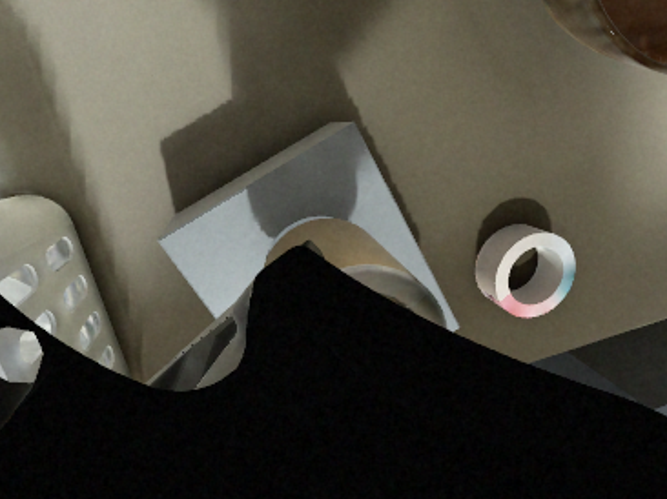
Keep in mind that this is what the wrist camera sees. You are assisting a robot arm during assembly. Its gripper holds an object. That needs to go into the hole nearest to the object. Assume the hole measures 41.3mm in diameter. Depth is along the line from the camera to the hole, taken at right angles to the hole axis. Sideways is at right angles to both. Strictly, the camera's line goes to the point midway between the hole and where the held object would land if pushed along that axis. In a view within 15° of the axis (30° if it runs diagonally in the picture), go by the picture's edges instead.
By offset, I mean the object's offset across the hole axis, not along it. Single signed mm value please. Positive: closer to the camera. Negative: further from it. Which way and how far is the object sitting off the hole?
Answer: 7
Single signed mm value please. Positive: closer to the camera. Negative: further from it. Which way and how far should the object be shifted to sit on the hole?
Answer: -7
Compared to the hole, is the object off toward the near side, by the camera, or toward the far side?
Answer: Toward the near side, 7 mm.
